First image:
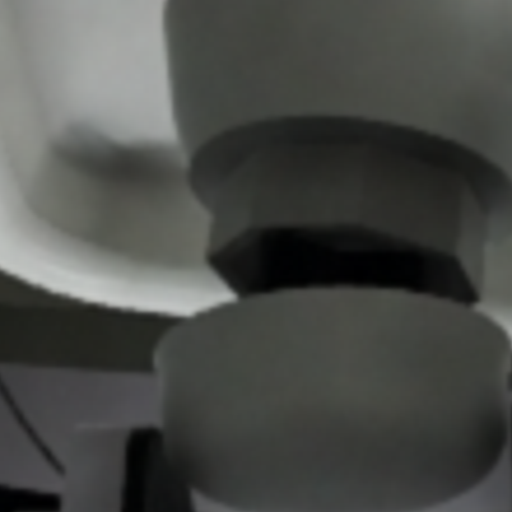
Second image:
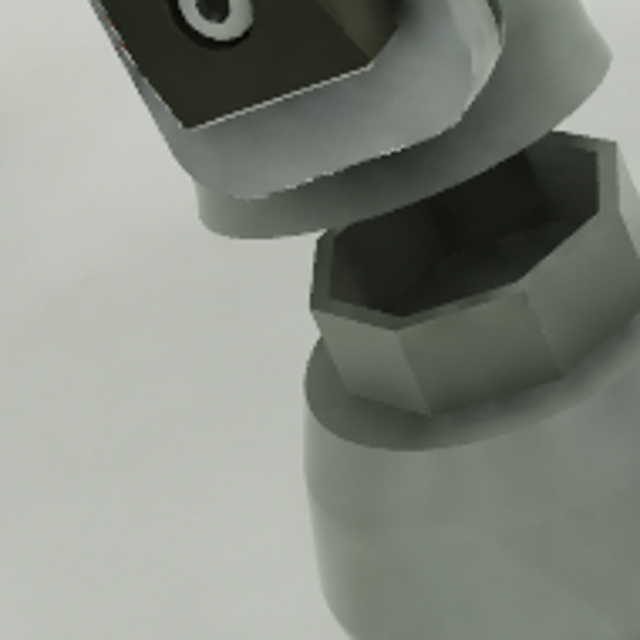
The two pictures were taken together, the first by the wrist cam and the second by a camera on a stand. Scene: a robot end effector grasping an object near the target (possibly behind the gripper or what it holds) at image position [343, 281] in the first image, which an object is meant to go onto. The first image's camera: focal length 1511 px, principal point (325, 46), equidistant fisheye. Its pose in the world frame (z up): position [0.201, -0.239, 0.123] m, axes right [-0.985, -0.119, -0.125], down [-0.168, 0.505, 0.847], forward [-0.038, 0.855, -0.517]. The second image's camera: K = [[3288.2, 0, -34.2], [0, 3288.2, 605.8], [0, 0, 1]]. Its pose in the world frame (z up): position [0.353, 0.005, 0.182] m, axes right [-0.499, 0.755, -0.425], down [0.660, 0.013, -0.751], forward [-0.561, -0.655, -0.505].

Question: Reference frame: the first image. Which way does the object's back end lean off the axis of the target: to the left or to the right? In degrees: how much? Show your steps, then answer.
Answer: Leading end at (333, 363)
10 mm back along its center line: (336, 477)
If it were straight, that would be at (318, 478)
The difference has a component of 17.6 px to the right
At about 12.47 px/mm, that's 17.6 / 12.47 = 1.4 mm
Its back end leans asin(1.4 / 10) = 8° that way, so its leading end points to the left
Answer: Right, 8 deg
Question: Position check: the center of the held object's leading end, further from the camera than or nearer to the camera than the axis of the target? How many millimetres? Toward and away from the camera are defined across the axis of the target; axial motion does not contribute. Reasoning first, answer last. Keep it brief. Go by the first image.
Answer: The first image: leading end at (333, 363), target at (343, 281)
The second image: leading end at (401, 130), target at (462, 224)
Let g be the gap along the axis, d the offset away from the first image's camera, and s the offset to the right in the first image
s ≈ 0.1 mm
In the first image it looks 6.9 mm out along the axis: 0.92 g + 0.38 d = 6.9
In the second image it looks -1.3 mm across the axis (right is positive): 0.84 d + 0.54 s = -1.3
Solving: g = 8.2 mm, d = -1.6 mm
Answer: Nearer, 1.6 mm
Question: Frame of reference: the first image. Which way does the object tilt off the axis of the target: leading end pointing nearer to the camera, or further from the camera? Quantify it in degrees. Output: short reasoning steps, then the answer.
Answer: Leading end at (333, 363)
10 mm back along its center line: (336, 477)
If it were straight, that would be at (318, 478)
The difference has a component of 1.8 px nearer to the camera
At about 3.18 px/mm, that's 1.8 / 3.18 = 0.6 mm
Its back end leans asin(0.6 / 10) = 3° that way, so its leading end points further from the camera
Answer: Further, 3 deg
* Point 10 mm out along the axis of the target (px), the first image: (329, 390)
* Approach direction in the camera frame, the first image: [0.12, -0.85, 0.52]
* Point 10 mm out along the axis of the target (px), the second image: (410, 104)
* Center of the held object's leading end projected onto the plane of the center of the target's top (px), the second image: (442, 226)
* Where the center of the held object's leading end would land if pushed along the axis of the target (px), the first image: (345, 274)
